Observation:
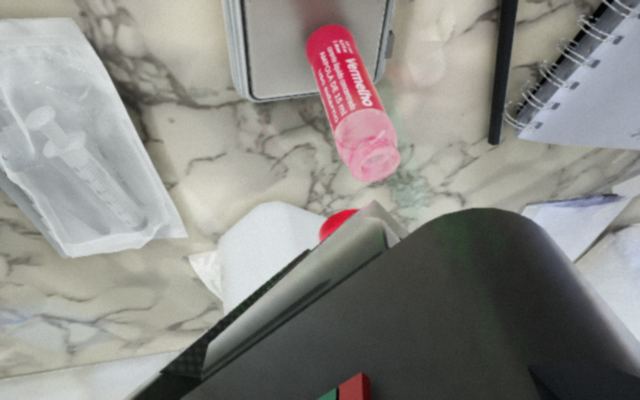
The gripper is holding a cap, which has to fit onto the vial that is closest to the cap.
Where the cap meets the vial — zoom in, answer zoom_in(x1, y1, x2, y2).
zoom_in(150, 60, 450, 360)
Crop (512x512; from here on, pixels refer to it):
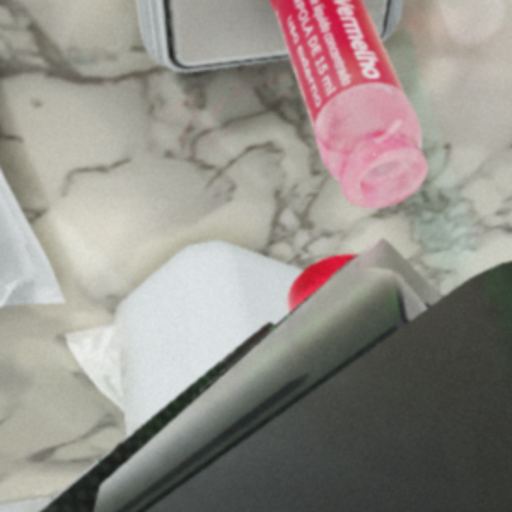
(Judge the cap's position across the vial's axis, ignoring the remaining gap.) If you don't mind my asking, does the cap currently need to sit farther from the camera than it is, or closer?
farther
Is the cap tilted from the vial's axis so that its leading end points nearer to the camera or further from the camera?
further
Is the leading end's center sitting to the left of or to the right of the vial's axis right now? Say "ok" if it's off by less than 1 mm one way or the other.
left
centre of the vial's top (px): (386, 182)
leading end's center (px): (340, 294)
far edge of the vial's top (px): (393, 207)
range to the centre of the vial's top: 14.7 cm
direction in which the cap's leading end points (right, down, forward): [-0.15, -0.62, 0.77]
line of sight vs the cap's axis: 44 deg
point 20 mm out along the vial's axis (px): (421, 273)
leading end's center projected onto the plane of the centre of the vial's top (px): (301, 170)
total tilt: 15 deg
